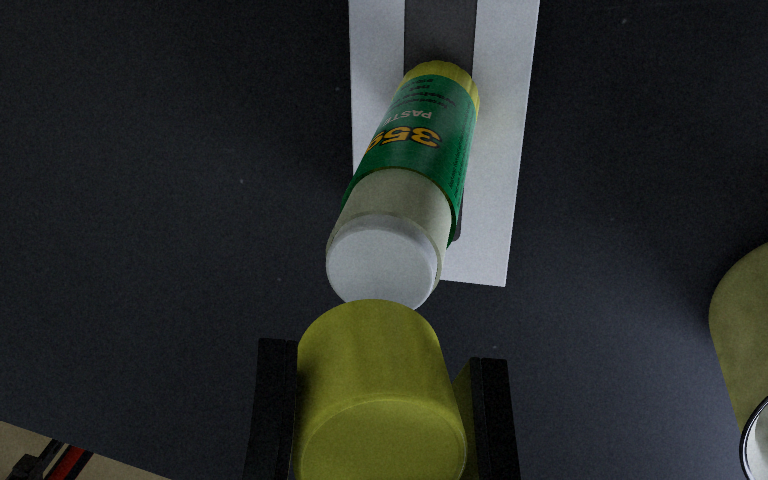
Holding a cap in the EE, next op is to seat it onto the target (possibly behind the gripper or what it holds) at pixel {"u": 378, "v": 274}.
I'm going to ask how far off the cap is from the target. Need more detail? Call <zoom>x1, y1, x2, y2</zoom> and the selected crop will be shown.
<zoom>120, 70, 530, 480</zoom>
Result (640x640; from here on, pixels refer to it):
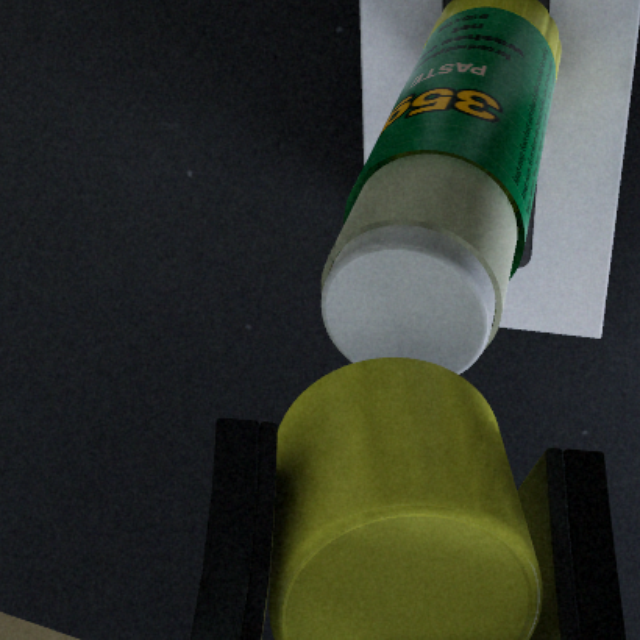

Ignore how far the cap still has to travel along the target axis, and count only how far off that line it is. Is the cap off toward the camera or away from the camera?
away from the camera

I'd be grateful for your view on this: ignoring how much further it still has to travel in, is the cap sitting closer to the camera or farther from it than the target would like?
farther

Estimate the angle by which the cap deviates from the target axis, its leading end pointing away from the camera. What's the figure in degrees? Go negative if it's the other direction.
10.9

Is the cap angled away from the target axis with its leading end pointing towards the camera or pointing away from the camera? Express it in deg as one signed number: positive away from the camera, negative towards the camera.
10.9

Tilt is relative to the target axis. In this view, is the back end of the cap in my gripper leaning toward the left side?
No

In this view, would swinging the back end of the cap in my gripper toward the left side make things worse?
No
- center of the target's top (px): (403, 319)
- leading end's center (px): (388, 454)
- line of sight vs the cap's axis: 36.2 deg
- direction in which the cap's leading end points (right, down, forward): [-0.10, -0.43, 0.90]
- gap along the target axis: 17.3 mm
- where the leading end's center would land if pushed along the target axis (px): (412, 374)
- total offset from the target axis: 9.9 mm
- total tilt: 17.7 deg
